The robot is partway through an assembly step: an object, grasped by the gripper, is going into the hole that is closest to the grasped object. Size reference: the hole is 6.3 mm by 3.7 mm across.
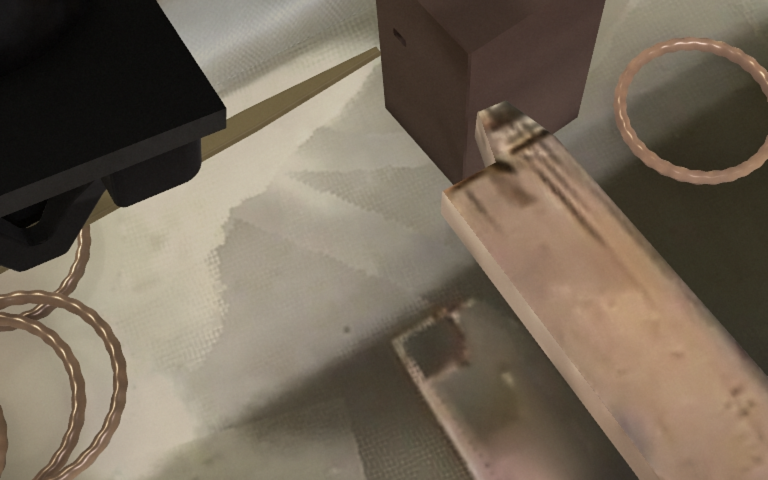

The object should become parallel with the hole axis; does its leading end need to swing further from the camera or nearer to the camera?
Further

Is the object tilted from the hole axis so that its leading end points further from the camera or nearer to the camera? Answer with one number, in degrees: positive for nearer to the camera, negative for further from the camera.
2

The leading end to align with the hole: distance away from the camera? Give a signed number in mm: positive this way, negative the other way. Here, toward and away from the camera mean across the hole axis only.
4.6

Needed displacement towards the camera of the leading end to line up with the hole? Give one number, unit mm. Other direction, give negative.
-4.6

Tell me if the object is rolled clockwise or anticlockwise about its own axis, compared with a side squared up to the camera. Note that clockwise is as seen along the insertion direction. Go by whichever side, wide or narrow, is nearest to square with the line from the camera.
Anticlockwise

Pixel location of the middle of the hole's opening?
(399, 37)

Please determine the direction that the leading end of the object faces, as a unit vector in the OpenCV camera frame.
[0.85, -0.50, 0.19]

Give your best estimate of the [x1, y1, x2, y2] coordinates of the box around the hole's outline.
[393, 28, 406, 47]

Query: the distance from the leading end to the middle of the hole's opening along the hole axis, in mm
9.1 mm

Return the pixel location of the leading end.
(378, 50)

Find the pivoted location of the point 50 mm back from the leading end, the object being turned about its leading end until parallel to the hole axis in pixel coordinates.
(232, 143)

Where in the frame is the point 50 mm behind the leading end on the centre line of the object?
(225, 134)

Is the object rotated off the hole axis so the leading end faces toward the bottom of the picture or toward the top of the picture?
Down
